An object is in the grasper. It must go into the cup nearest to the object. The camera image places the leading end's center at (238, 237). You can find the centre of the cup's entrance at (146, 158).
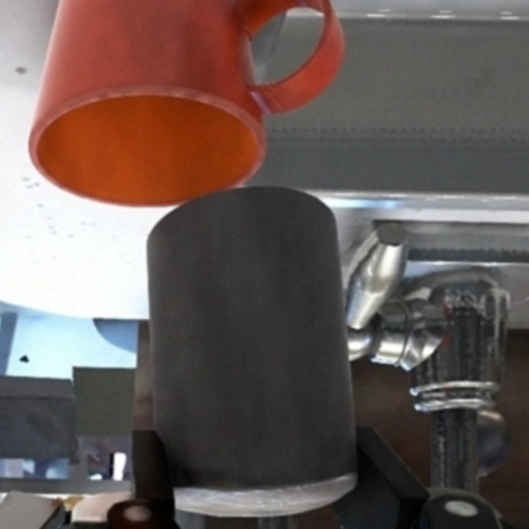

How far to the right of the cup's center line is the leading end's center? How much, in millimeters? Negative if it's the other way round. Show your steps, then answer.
Leading end at (238, 237), cup at (146, 158)
Gap along the axis ≈ 23.7 mm
Pushed straight in, it lands at (240, 139)
Its miss has a component of 93.7 px to the right
Scale that way ≈ 4.18 px/mm
Offset = 93.7 / 4.18 = 22.4 mm
Answer: 22.4
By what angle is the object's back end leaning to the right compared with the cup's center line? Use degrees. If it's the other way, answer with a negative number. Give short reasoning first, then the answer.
Leading end at (238, 237)
50 mm back along its center line: (254, 448)
If it were straight, that would be at (236, 453)
The difference has a component of 16.2 px to the right
At about 4.58 px/mm, that's 16.2 / 4.58 = 3.5 mm
Its back end leans asin(3.5 / 50) = 4° that way, so its leading end points to the left
Answer: 4
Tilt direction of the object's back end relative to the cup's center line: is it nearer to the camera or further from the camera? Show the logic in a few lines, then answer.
If it were straight, the object would be seen about 68° from end-on
It's seen about 62° from end-on
Its back end leans 68 - 62 = 6° nearer to the camera, so its leading end points further from the camera
Answer: nearer
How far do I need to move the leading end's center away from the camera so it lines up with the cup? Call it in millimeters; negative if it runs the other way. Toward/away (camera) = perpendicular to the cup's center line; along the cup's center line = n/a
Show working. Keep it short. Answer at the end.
Leading end at (238, 237), cup at (146, 158)
Gap along the axis ≈ 23.7 mm
Pushed straight in, it lands at (240, 139)
Its miss has a component of 16.6 px nearer to the camera
Scale that way ≈ 2.1 px/mm
Offset = 16.6 / 2.1 = 7.9 mm
Answer: 7.9
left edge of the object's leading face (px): (145, 245)
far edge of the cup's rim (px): (151, 205)
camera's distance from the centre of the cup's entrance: 19.9 cm
